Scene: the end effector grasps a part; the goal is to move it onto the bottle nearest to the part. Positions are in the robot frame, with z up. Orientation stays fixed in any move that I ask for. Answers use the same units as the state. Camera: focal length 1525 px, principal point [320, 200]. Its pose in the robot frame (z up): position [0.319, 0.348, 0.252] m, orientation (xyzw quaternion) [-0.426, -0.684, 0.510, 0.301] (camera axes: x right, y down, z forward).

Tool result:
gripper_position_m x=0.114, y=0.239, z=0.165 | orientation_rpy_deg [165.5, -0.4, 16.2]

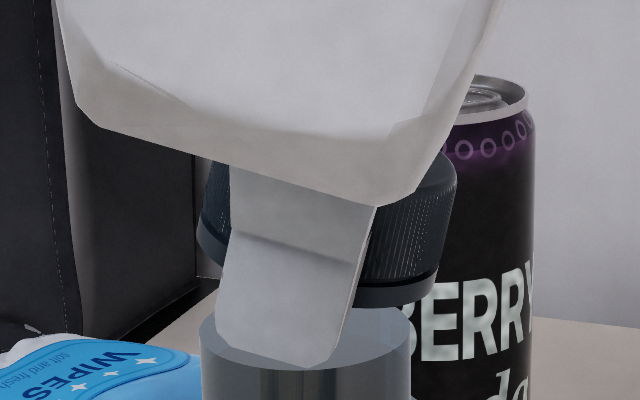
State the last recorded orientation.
[165.5, -0.4, 16.2]
